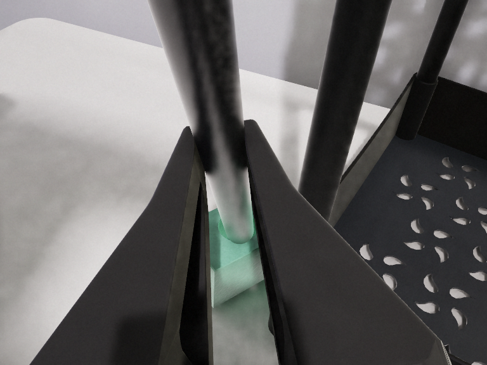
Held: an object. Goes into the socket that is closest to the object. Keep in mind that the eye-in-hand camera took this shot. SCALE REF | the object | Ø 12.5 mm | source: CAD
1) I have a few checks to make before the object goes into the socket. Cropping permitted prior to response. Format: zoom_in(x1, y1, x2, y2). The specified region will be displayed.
zoom_in(150, 110, 330, 290)
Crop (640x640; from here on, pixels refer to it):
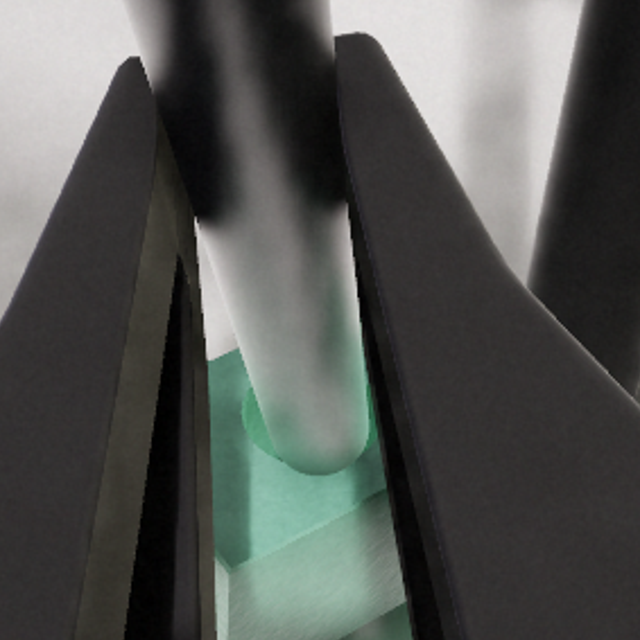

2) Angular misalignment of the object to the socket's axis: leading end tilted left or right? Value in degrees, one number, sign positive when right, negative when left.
4

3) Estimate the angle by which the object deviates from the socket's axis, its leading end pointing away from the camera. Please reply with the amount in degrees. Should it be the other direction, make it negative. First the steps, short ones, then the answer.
If it were straight, the object would be seen about 41° from end-on
It's seen about 14° from end-on
Its tail end leans 41 - 14 = 27° toward the camera, so its leading end points away from the camera
Final answer: 27

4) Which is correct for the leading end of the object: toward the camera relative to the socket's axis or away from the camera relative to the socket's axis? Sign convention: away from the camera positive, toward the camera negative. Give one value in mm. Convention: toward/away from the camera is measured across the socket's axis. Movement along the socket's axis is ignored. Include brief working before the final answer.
Leading end at (319, 428), socket at (312, 413)
Gap along the axis ≈ 3.6 mm
Pushed straight in, it lands at (317, 446)
Its miss has a component of 33.1 px toward the camera
Scale that way ≈ 5.87 px/mm
Offset = 33.1 / 5.87 = 5.6 mm
Final answer: -5.6

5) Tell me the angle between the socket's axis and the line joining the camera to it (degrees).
41

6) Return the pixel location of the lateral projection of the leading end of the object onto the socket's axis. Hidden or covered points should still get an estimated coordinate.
(313, 394)
